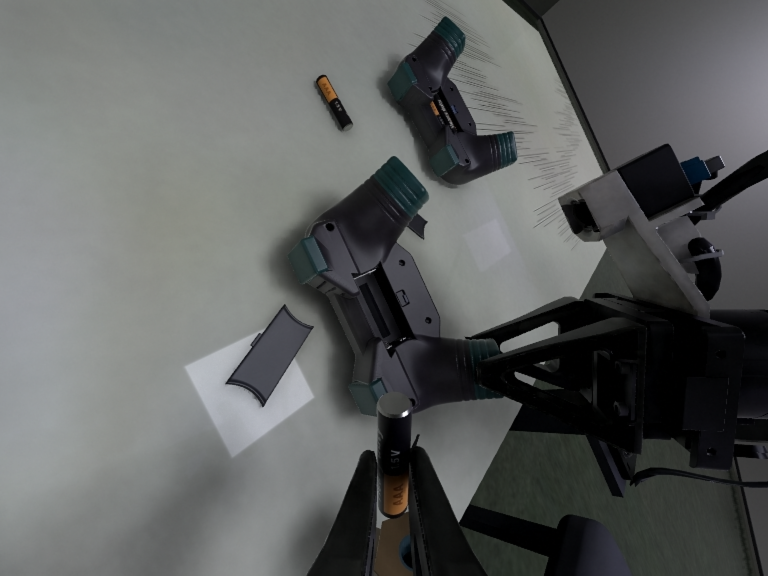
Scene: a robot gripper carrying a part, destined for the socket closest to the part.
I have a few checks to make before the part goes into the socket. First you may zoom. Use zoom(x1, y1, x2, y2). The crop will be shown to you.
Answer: zoom(270, 356, 490, 576)
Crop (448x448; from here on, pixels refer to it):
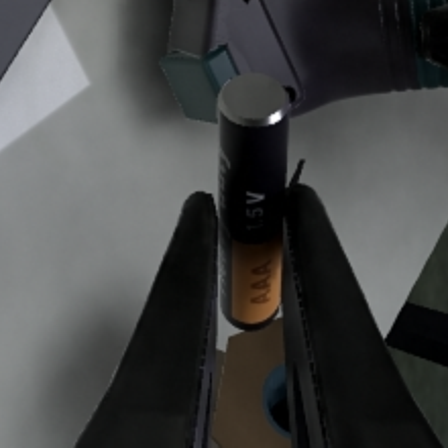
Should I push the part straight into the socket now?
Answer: Not yet. Move the part 8.6 mm to the right and 4.0 mm further from the camera. Then push it straight in.
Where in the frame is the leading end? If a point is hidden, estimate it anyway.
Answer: (249, 304)
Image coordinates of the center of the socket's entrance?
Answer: (294, 399)
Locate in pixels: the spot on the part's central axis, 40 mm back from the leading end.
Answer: (253, 118)
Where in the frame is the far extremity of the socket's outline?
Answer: (294, 367)
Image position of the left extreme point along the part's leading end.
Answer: (220, 301)
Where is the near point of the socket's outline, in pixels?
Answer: (294, 434)
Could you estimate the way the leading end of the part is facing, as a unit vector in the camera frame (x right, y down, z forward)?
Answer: [0.00, 0.93, 0.38]
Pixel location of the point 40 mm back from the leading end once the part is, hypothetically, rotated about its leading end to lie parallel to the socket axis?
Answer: (251, 125)
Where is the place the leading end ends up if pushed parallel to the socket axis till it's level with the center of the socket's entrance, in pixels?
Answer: (248, 419)
